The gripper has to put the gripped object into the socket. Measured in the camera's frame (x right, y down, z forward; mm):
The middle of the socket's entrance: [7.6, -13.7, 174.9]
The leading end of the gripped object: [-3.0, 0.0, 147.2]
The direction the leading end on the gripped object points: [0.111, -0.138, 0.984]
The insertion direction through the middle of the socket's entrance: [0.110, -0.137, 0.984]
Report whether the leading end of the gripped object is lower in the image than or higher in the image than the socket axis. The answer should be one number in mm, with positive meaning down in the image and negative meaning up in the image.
+10

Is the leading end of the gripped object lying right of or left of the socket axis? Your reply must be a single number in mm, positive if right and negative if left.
-7

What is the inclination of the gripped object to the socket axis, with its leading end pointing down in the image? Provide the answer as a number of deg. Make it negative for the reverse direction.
0
